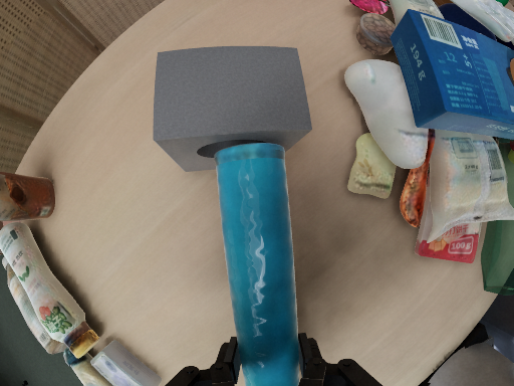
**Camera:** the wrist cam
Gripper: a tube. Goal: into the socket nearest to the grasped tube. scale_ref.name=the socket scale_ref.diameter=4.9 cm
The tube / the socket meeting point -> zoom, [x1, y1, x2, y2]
[150, 106, 430, 386]
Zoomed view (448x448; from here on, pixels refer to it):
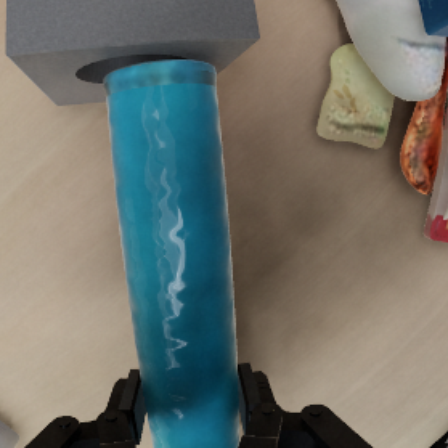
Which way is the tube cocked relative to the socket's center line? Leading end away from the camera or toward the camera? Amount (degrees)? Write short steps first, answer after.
If it were straight, the tube would be seen about 77° from end-on
It's seen about 79° from end-on
Its back end leans 79 - 77 = 2° away from the camera, so its leading end points toward the camera
Final answer: toward, 2°
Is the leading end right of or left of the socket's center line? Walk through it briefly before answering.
Leading end at (159, 71), socket at (134, 71)
Gap along the axis ≈ 1.4 mm
Pushed straight in, it lands at (158, 68)
Its miss has a component of 24.7 px right
Scale that way ≈ 2.41 px/mm
Offset = 24.7 / 2.41 = 10.2 mm
Final answer: right
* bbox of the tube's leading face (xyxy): [103, 57, 214, 82]
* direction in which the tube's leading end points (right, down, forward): [-0.10, -1.00, 0.02]
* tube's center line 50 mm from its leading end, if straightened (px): (170, 192)
